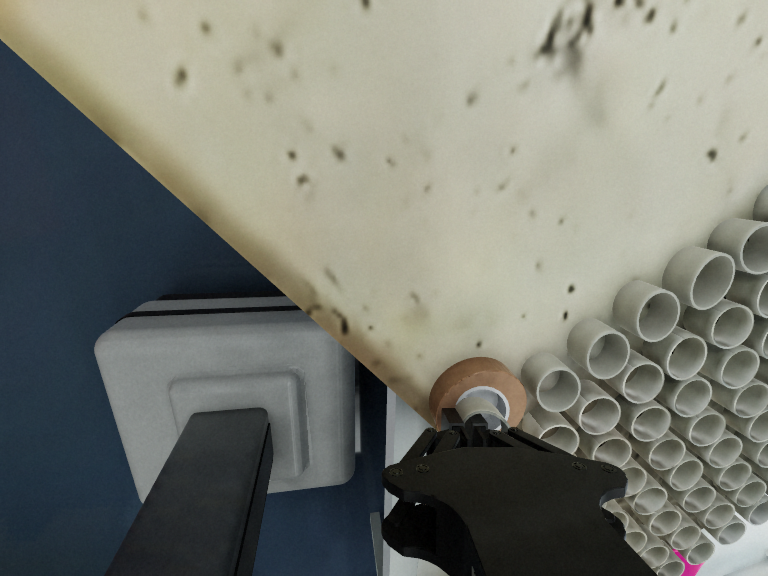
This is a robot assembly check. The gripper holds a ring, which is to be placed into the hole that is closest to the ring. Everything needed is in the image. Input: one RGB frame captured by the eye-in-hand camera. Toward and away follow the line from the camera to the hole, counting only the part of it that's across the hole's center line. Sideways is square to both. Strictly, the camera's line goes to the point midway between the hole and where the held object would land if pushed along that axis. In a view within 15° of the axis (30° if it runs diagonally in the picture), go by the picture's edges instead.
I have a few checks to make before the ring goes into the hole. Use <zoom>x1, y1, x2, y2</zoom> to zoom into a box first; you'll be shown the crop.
<zoom>430, 390, 530, 490</zoom>
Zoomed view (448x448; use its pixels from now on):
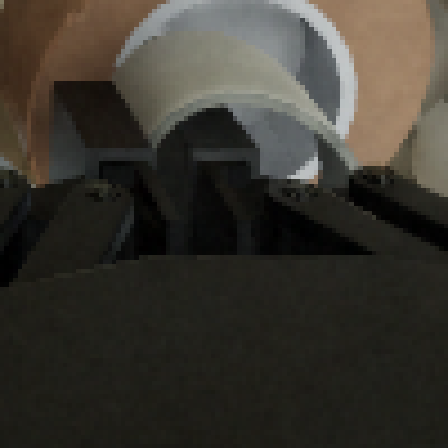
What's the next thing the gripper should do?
Tilt the ring's back end 17° farther from the camera, pivoting on its leading end. Move the ring 6 mm right. Then push it straight in.
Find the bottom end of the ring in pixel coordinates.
(214, 146)
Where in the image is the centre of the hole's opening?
(235, 98)
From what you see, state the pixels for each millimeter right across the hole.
7.5
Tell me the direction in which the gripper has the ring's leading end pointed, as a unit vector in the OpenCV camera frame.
[-0.02, -0.09, 1.00]
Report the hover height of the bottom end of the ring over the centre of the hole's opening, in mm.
5
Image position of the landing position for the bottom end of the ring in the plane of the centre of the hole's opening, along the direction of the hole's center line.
(198, 119)
